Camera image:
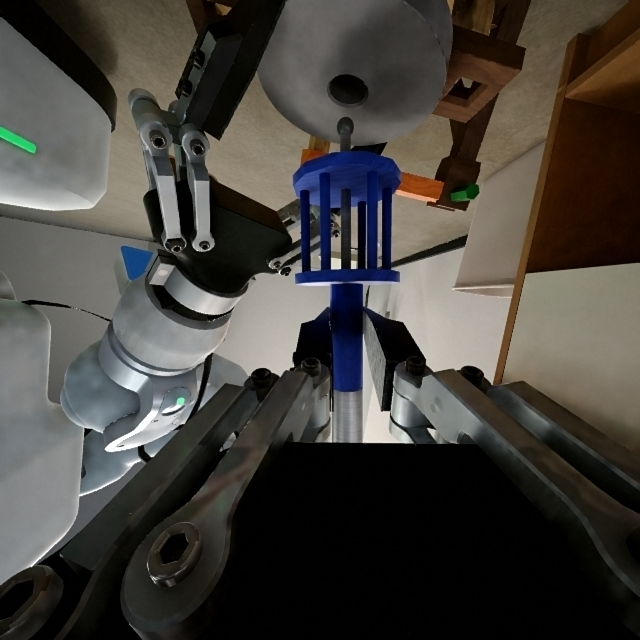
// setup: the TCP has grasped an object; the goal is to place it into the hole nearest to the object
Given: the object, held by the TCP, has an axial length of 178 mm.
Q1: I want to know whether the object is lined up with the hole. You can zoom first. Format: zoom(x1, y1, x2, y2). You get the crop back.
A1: zoom(270, 40, 440, 210)
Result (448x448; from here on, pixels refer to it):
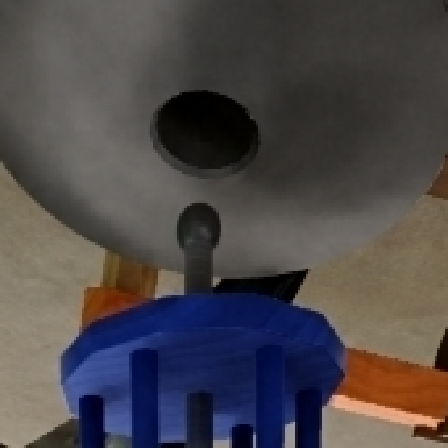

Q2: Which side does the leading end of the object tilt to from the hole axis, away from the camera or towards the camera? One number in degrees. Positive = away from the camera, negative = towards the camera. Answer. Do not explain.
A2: 0

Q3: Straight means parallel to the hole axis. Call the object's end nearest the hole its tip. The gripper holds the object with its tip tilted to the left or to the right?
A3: The tip is tilted to the left.

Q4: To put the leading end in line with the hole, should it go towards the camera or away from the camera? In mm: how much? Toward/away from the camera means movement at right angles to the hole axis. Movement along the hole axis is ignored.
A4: 4 mm towards

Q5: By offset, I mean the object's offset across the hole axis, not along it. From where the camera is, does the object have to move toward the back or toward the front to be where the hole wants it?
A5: front

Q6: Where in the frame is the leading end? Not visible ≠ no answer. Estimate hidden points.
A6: (198, 206)

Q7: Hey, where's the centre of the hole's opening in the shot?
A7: (204, 137)

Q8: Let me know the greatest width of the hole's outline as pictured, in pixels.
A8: 103

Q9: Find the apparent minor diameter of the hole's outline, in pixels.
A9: 81

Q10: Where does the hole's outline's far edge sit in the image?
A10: (198, 175)

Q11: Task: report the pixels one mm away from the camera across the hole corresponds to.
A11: 4.7

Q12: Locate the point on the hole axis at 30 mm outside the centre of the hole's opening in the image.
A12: (175, 322)

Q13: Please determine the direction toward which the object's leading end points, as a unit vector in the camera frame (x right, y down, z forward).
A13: [-0.02, -1.00, -0.10]

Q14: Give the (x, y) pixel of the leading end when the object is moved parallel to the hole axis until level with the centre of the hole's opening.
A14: (206, 157)

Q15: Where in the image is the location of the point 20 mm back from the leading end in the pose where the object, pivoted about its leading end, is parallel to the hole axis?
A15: (179, 324)
